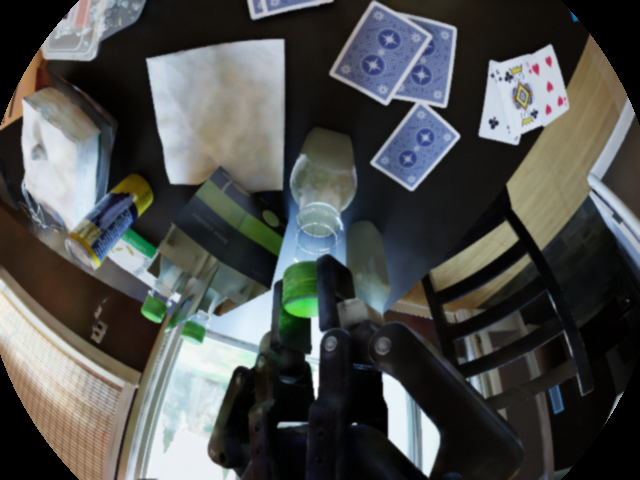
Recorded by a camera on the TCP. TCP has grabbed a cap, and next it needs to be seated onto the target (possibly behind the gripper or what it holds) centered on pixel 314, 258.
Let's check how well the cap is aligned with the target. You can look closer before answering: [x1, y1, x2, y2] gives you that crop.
[260, 230, 360, 330]
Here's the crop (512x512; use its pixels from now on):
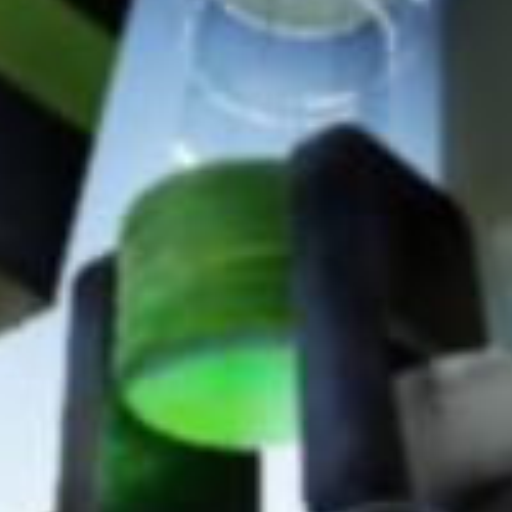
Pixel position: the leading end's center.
(249, 236)
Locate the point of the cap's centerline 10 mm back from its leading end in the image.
(252, 323)
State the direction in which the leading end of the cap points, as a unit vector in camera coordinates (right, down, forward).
[-0.06, -0.72, 0.69]
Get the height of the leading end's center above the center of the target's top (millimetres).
3.5
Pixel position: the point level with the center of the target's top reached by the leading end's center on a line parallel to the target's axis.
(252, 209)
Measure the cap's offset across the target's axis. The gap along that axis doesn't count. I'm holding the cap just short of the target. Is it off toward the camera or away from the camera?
It's off away from the camera.
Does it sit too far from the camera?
Yes.
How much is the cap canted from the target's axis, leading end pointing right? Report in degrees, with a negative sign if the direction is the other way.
-8
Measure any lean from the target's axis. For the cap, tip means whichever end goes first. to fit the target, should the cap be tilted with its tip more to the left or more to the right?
right
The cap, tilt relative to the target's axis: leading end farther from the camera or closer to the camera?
Closer
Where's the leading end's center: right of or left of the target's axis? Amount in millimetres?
1.6 mm left
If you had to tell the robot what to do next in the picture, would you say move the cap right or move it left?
I'd say move it right.
